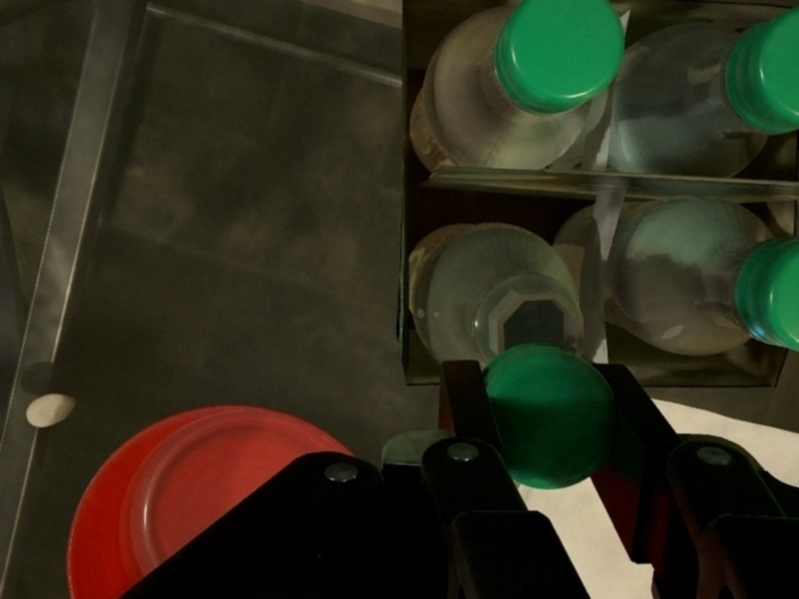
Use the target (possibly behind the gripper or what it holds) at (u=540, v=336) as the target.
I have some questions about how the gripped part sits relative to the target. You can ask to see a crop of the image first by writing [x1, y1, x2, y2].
[380, 259, 720, 599]
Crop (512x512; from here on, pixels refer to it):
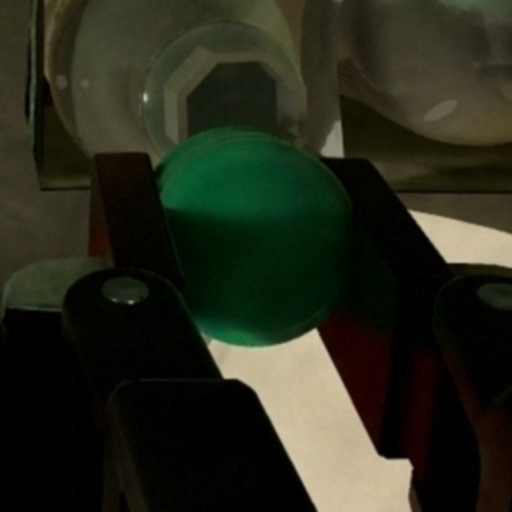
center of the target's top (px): (242, 117)
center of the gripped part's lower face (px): (233, 221)
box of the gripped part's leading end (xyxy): [138, 125, 328, 315]
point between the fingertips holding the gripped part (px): (226, 218)
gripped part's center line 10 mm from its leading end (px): (247, 236)
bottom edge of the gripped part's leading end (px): (232, 316)
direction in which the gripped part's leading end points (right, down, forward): [-0.01, -0.06, 1.00]
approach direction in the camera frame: [-0.04, -0.10, 0.99]
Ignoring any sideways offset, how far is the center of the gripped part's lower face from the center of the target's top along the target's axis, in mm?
Unclear from nearly end-on: roughly 7 to 26 mm. A side view would help.
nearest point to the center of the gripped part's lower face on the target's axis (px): (269, 135)
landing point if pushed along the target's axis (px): (209, 195)
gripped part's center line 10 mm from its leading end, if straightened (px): (250, 239)
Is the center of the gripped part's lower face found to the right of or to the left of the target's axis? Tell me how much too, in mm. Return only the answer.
4.7 mm left
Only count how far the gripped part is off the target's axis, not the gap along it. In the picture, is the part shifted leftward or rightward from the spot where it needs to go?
It's shifted leftward.
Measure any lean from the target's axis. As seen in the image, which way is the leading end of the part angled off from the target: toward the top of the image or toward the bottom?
bottom
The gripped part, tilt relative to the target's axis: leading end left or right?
right
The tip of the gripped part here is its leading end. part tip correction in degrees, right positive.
-2
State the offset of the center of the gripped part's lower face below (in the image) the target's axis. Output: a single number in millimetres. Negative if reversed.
11.4
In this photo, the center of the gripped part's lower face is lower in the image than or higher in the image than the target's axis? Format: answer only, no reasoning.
lower
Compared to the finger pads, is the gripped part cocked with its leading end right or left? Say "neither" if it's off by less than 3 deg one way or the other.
neither
